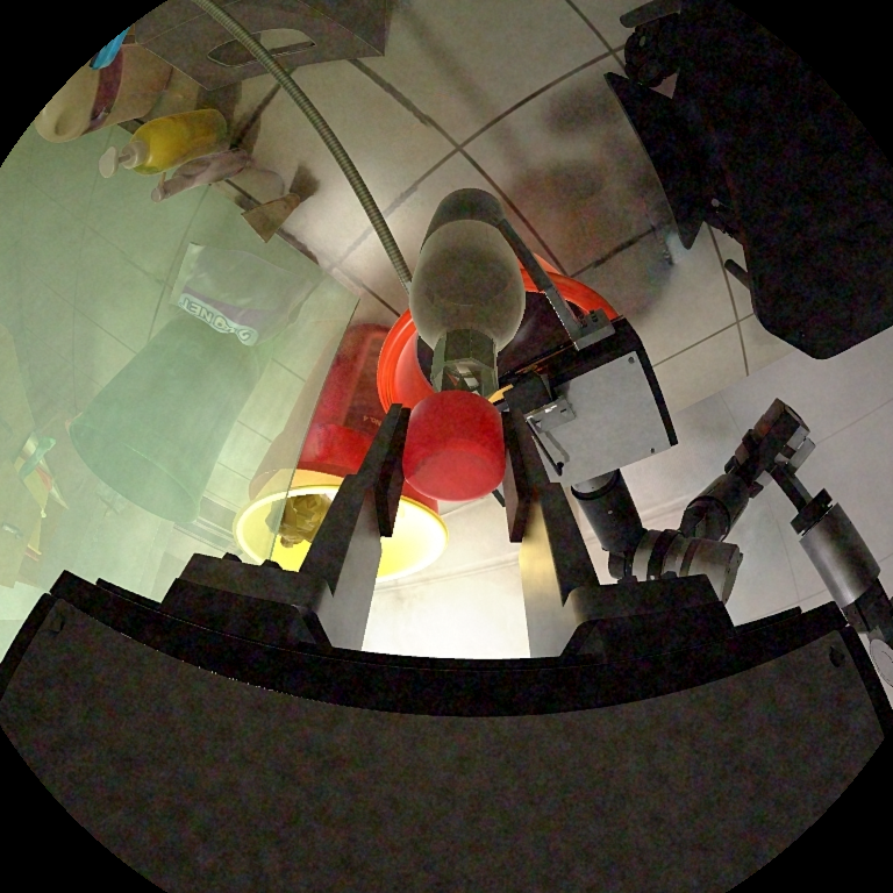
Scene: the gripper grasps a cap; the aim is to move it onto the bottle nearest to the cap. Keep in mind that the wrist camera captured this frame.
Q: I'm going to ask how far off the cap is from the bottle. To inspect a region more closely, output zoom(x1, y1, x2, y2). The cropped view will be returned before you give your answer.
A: zoom(340, 290, 550, 500)
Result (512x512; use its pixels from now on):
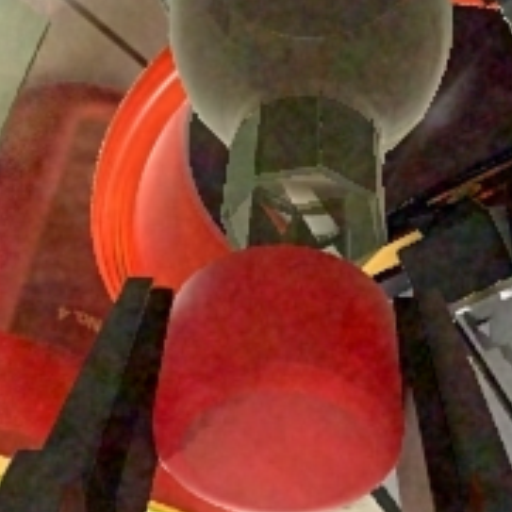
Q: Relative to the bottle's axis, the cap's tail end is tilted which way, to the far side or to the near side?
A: Near side
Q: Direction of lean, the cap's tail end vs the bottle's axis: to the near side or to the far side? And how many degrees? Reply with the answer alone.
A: Near side, 4 deg
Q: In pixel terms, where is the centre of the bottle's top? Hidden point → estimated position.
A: x=304, y=230
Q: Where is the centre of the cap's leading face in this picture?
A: x=282, y=324
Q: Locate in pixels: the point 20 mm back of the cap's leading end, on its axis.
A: x=278, y=436
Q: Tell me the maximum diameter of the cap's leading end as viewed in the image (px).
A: 218 px
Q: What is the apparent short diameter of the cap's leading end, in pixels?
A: 159 px
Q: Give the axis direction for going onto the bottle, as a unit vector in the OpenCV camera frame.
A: [0.05, -0.78, 0.63]
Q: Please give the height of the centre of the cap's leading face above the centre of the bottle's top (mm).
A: 19.5 mm
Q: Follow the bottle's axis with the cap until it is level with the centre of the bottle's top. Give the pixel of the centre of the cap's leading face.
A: x=286, y=231
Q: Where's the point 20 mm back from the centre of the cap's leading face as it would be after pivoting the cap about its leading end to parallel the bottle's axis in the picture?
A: x=277, y=443
